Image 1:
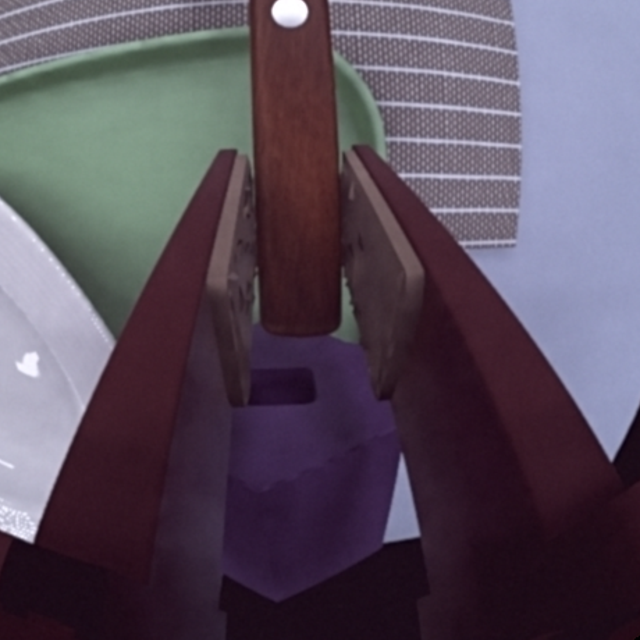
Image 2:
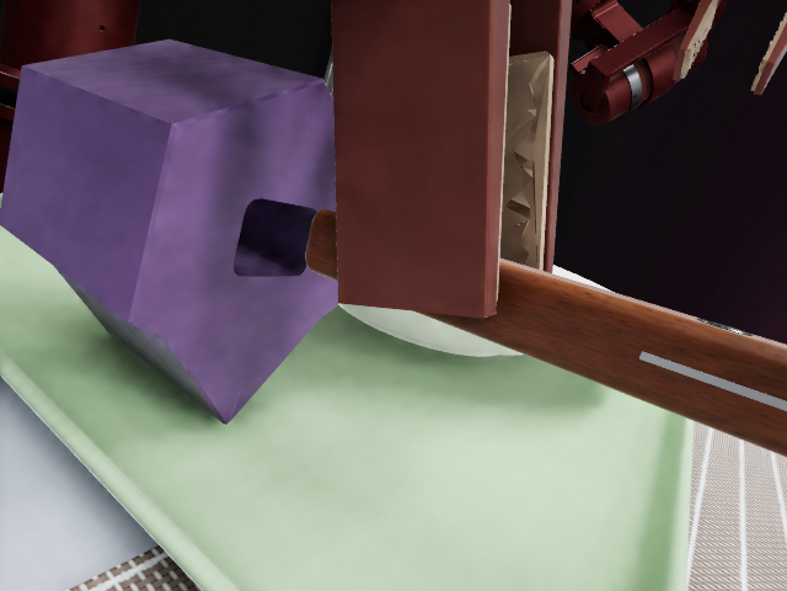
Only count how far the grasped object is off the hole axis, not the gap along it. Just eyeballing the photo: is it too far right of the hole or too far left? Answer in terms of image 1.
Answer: It's too far right.

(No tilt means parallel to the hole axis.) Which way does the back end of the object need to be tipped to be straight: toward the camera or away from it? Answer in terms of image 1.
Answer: The back end needs to be tipped away from the camera.

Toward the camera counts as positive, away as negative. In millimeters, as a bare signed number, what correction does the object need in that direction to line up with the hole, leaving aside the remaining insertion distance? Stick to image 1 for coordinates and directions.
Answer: -7
